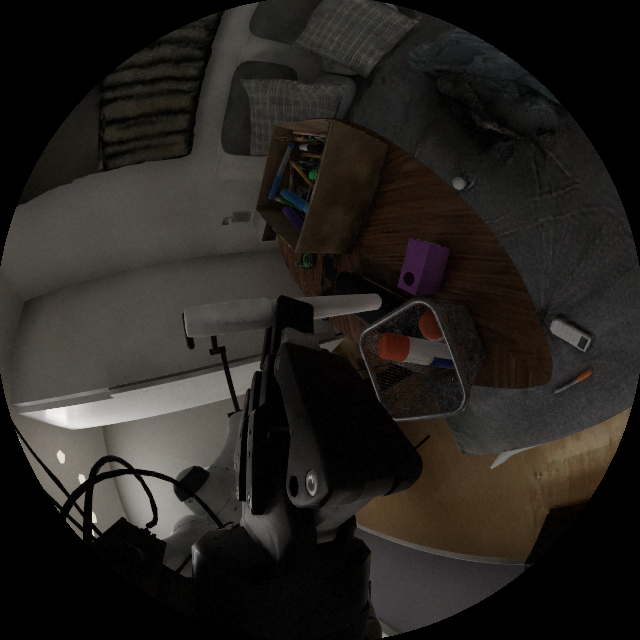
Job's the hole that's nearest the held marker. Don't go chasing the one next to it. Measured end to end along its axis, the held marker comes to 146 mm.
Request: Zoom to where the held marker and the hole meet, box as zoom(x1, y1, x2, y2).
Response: zoom(310, 240, 460, 390)
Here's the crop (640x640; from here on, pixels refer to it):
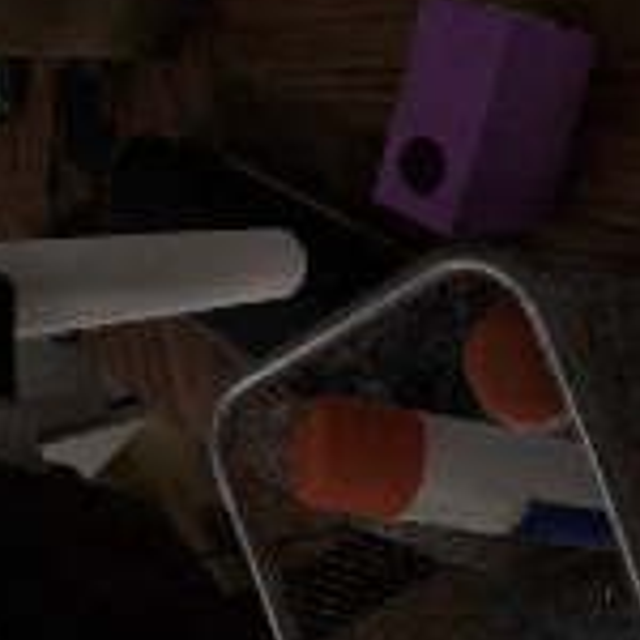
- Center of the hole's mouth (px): (421, 166)
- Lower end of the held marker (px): (281, 262)
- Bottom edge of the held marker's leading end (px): (283, 296)
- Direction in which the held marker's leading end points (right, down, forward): [0.78, -0.12, 0.61]
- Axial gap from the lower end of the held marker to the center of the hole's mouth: 65.5 mm
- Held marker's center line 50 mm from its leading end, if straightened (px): (77, 291)
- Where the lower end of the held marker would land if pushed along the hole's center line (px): (455, 238)

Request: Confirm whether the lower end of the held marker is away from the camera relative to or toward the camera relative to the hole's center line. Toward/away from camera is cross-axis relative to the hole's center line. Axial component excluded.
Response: Toward

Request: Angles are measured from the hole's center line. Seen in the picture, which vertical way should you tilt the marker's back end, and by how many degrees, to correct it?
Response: Down, 1.8°

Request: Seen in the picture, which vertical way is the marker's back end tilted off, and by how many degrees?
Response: Up, 1.8°

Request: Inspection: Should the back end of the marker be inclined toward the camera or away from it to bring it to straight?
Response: The back end should be inclined 5.4° away from the camera.

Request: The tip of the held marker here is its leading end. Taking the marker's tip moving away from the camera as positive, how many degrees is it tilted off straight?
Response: 5.4°
